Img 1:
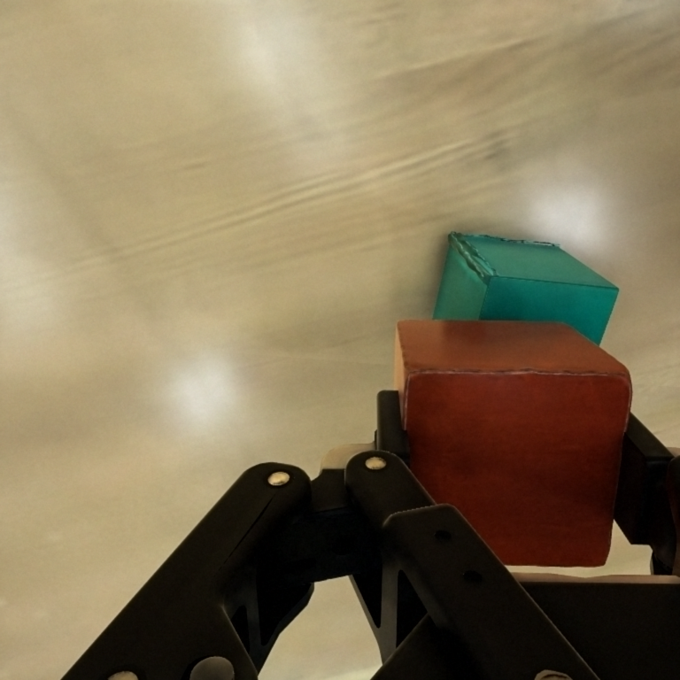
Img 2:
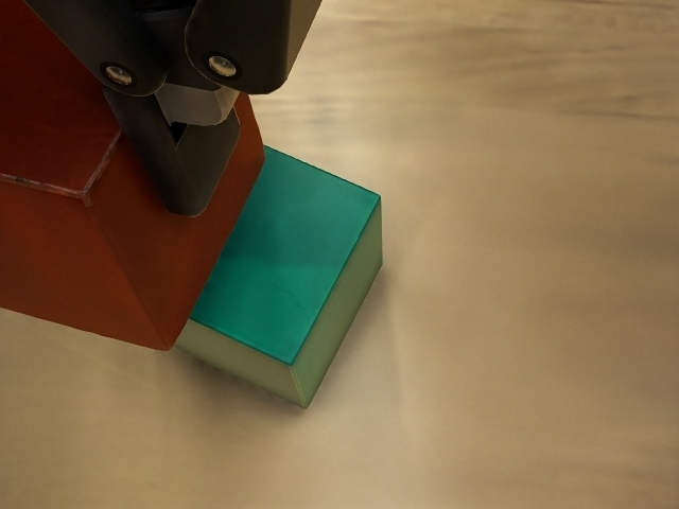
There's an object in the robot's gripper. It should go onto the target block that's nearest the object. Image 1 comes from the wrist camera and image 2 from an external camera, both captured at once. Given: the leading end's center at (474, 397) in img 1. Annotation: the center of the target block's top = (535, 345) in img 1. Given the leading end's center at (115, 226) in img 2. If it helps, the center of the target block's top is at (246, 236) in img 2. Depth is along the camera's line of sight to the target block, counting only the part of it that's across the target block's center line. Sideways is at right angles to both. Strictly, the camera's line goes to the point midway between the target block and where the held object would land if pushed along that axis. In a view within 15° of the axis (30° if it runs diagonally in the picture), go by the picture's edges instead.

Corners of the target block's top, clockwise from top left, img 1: (486, 273), (622, 287), (578, 407), (454, 399)
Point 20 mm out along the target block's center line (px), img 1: (563, 374)
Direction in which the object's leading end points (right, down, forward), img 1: [0.04, -0.26, 0.96]
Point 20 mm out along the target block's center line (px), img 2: (234, 199)
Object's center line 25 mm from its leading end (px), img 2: (75, 151)
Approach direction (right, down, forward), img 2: [0.04, 0.36, 0.93]
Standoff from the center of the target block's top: 12.8 mm
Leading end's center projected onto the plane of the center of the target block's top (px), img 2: (128, 248)
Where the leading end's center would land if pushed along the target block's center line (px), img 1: (461, 377)
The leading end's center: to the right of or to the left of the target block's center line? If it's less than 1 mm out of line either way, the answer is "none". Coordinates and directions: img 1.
Left
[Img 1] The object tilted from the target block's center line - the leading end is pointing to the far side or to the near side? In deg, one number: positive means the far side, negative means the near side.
14
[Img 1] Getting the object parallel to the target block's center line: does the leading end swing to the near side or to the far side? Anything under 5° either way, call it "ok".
Near side
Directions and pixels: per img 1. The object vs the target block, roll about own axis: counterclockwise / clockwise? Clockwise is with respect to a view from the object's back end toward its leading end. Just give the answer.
Counterclockwise
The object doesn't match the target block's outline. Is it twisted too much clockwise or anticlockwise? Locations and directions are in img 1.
anticlockwise
